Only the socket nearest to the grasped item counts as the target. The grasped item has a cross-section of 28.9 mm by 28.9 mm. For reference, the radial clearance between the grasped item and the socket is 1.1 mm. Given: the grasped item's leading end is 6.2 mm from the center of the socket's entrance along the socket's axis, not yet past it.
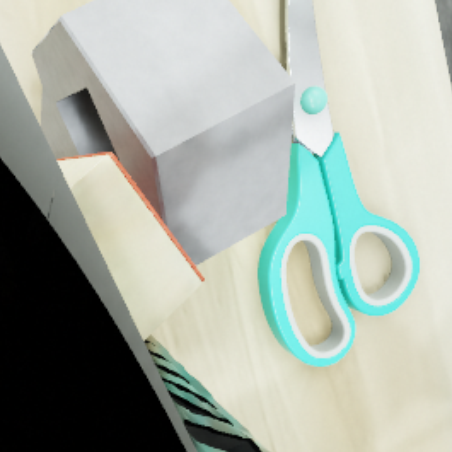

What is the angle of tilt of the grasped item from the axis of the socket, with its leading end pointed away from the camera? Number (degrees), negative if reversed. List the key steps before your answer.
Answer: Leading end at (125, 213)
10 mm back along its center line: (88, 247)
If it were straight, that would be at (80, 237)
The difference has a component of 0.5 px closer to the camera
At about 0.92 px/mm, that's 0.5 / 0.92 = 0.5 mm
Its rear end leans asin(0.5 / 10) = 3° that way, so its leading end points farther from the camera
So: +3
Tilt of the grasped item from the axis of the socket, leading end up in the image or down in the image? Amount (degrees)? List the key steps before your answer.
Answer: Leading end at (125, 213)
10 mm back along its center line: (88, 247)
If it were straight, that would be at (80, 237)
The difference has a component of 12.2 px down in the image
At about 5.17 px/mm, that's 12.2 / 5.17 = 2.4 mm
Its rear end leans asin(2.4 / 10) = 14° that way, so its leading end points up in the image
So: up, 14°
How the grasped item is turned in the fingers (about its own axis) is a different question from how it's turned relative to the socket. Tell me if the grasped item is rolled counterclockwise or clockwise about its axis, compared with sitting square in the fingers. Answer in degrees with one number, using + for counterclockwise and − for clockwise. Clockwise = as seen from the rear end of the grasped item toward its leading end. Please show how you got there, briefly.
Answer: Across its leading end, its midline runs from (80, 155) to (165, 267)
Square in the fingers, that would run from (80, 155) to (165, 267)
So it's rolled about 0°
So: 0
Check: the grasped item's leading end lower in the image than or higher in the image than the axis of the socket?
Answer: lower
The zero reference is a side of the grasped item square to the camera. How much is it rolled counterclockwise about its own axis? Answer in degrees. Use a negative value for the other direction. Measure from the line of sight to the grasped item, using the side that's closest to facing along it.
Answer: -20
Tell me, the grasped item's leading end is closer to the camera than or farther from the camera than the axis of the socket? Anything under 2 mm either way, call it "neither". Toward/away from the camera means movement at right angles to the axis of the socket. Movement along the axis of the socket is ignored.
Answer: closer
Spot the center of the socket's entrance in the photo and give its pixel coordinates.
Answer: (96, 156)
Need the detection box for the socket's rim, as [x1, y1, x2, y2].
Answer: [55, 87, 146, 222]
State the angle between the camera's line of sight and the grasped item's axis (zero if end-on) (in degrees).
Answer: 74°
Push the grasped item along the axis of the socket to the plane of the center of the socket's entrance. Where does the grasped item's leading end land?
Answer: (152, 199)
